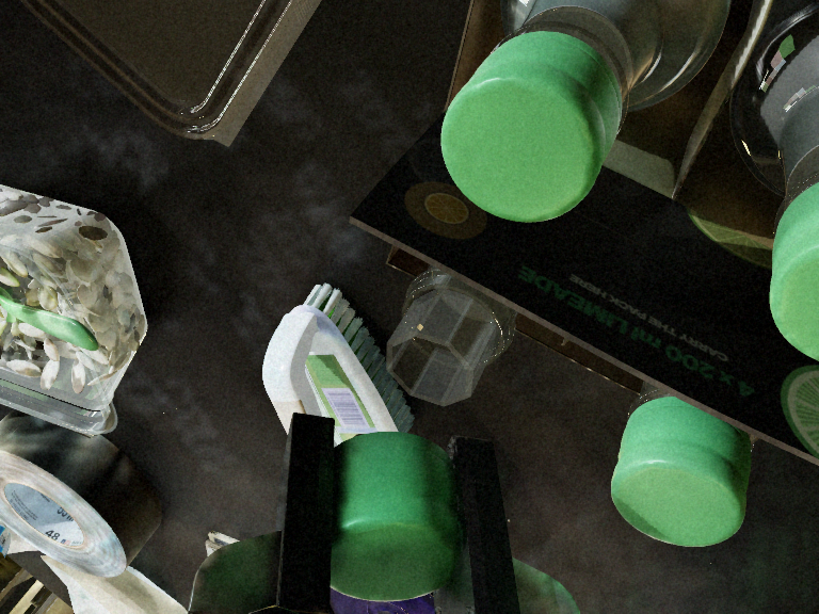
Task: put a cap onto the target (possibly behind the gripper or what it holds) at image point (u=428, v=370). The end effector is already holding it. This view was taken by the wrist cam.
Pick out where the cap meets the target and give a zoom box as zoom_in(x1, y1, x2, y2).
zoom_in(170, 170, 590, 590)
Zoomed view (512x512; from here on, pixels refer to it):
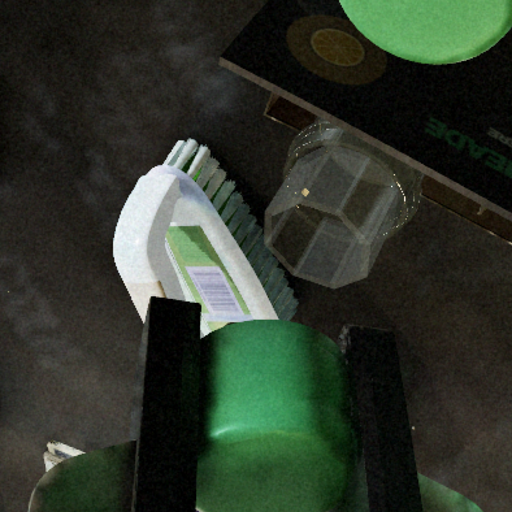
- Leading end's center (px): [264, 372]
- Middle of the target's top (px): [315, 244]
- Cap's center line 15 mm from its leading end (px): [265, 459]
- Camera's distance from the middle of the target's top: 16.0 cm
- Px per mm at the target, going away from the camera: 3.9
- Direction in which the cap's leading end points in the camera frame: [-0.04, -0.65, 0.76]
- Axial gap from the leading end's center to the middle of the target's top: 25.7 mm
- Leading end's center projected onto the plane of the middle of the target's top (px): [325, 259]

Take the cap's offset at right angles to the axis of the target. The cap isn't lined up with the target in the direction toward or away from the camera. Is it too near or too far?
Too far

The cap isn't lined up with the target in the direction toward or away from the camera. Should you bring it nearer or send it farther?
Nearer

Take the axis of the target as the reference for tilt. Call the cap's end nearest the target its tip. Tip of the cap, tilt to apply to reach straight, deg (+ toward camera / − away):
8°

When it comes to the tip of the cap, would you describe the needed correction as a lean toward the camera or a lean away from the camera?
Toward
